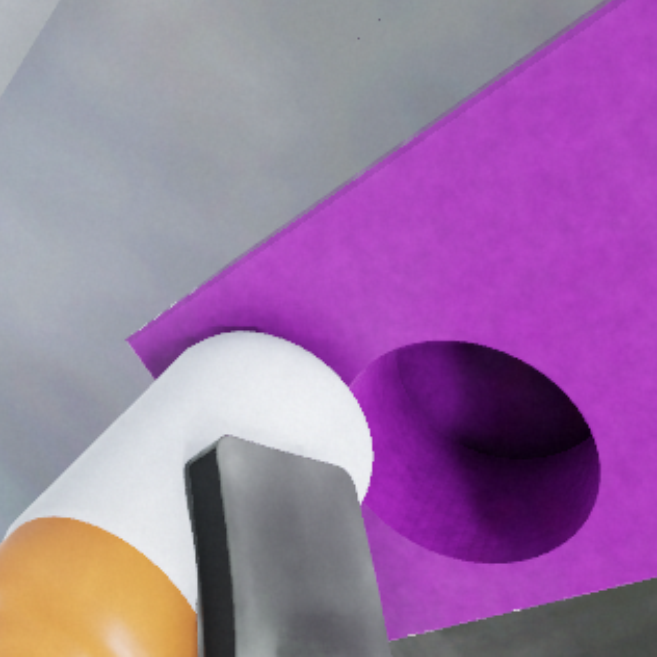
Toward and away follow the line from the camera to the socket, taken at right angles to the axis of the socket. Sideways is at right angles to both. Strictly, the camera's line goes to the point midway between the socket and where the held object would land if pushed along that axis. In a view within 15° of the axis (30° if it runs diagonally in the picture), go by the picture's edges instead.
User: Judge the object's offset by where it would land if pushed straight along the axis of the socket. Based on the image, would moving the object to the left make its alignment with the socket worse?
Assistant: Yes

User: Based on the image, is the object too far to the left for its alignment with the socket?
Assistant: Yes

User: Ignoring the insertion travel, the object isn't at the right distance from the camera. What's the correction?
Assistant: Bring it closer to the camera.

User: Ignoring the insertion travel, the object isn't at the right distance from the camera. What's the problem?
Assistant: It's too far from the camera.

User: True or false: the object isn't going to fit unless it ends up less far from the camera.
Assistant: True
